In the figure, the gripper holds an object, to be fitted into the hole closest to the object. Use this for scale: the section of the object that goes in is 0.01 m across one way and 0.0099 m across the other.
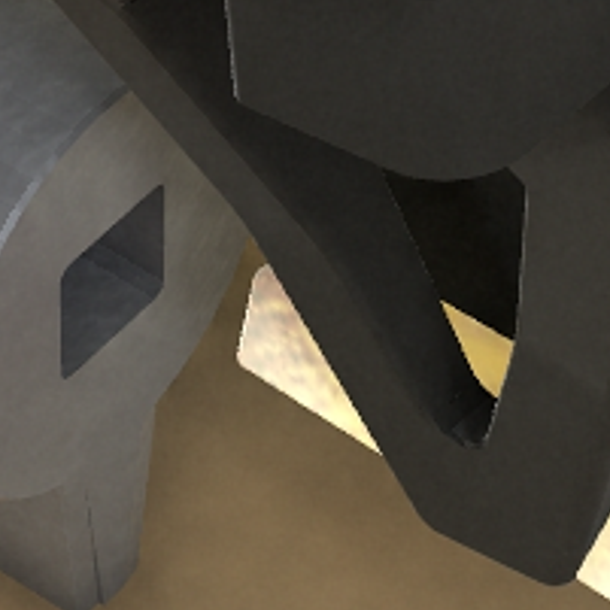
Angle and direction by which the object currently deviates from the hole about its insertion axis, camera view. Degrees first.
13° clockwise
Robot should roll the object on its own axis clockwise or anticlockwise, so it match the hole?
anticlockwise
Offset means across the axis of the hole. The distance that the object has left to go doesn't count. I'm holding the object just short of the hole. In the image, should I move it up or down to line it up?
down
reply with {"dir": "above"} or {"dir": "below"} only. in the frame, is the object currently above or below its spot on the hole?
{"dir": "above"}
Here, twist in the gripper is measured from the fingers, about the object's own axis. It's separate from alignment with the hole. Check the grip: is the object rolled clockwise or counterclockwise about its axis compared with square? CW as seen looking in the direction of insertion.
clockwise
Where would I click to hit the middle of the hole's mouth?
(112, 282)
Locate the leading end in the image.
(272, 295)
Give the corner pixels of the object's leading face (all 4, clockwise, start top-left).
(251, 267), (315, 227), (293, 322), (230, 363)
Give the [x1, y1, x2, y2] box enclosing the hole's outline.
[59, 179, 164, 384]
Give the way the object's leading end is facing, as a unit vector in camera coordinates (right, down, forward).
[-0.75, -0.46, 0.47]
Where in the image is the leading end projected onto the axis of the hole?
(234, 354)
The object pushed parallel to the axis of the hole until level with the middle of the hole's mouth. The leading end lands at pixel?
(150, 224)
